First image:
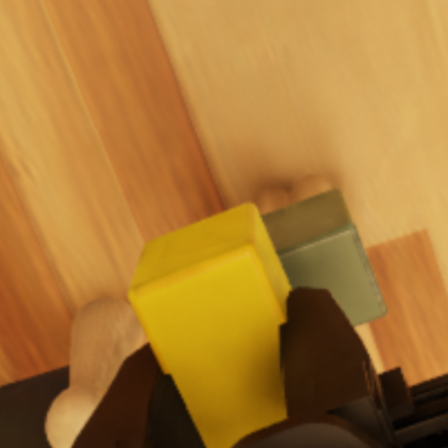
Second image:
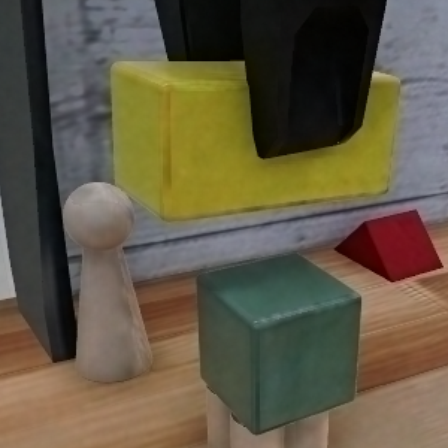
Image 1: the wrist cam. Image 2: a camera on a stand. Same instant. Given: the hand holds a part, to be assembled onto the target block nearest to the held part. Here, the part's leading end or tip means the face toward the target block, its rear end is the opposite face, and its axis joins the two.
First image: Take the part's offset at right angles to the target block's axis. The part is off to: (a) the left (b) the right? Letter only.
a

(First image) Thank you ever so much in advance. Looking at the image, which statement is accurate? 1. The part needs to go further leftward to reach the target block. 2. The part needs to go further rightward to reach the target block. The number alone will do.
2

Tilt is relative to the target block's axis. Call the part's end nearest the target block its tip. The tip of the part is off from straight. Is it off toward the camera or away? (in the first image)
away

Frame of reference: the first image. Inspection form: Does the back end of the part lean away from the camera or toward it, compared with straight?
The back end leans 2.9° toward the camera.
